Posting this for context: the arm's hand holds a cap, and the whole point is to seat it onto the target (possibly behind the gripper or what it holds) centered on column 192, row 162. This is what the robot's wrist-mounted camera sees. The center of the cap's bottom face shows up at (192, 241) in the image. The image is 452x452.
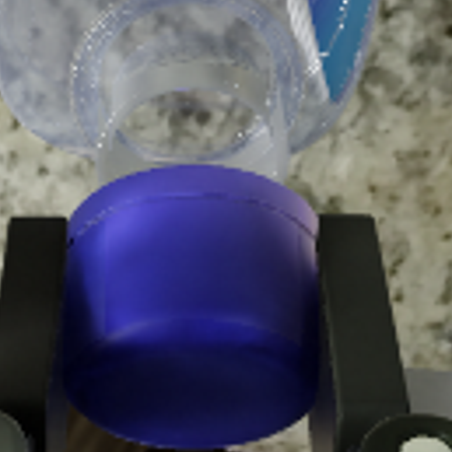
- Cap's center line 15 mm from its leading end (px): (193, 349)
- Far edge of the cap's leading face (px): (197, 308)
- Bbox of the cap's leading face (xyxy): [64, 162, 322, 308]
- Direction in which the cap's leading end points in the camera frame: [0.03, -0.84, 0.54]
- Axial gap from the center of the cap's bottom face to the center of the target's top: 17 mm
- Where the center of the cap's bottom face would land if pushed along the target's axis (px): (189, 163)
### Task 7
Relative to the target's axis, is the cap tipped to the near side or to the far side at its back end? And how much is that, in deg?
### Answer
20.2° to the far side
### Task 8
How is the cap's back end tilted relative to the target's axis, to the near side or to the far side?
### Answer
Far side
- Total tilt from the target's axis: 20.2°
